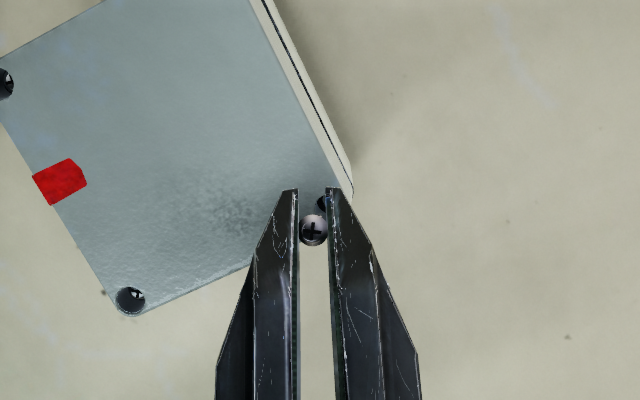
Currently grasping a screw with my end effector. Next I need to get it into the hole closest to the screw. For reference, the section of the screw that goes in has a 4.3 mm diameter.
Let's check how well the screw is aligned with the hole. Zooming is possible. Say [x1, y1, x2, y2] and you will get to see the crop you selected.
[250, 180, 380, 310]
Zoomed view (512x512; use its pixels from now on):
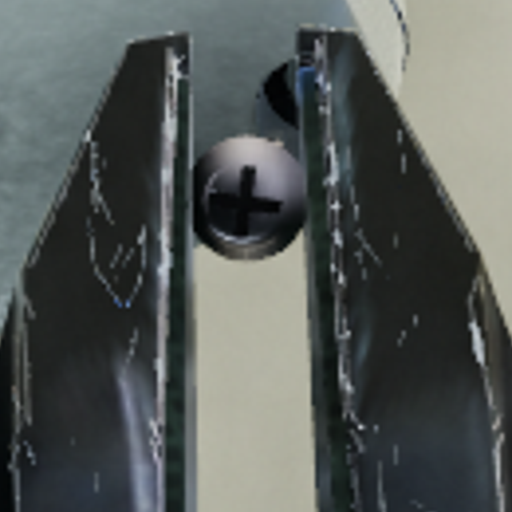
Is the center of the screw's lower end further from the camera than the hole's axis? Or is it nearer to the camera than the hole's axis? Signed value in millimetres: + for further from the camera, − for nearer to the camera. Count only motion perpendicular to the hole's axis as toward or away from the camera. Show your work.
Leading end at [265, 168], hole at [314, 114]
Gap along the axis ≈ 2.3 mm
Pushed straight in, it lands at [267, 158]
Its miss has a component of 49.8 px further from the camera
Scale that way ≈ 14.02 px/mm
Offset = 49.8 / 14.02 = 3.6 mm
Final answer: 3.6
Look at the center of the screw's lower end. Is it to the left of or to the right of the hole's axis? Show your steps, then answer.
Leading end at [265, 168], hole at [314, 114]
Gap along the axis ≈ 2.3 mm
Pushed straight in, it lands at [267, 158]
Its miss has a component of 41.6 px to the left
Scale that way ≈ 14.64 px/mm
Offset = 41.6 / 14.64 = 2.8 mm
Final answer: Left
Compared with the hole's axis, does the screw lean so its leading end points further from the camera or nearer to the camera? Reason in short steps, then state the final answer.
Leading end at [265, 168]
20 mm back along its center line: [248, 196]
If it were straight, that would be at [249, 269]
The difference has a component of 69.9 px nearer to the camera
At about 15.99 px/mm, that's 69.9 / 15.99 = 4.4 mm
Its back end leans asin(4.4 / 20) = 13° that way, so its leading end points further from the camera
Final answer: Further
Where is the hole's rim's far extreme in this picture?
[307, 171]
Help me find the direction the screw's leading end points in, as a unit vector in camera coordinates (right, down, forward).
[0.05, -0.04, 1.00]
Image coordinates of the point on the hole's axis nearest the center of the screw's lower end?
[313, 123]
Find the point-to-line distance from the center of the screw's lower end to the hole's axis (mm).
4.5
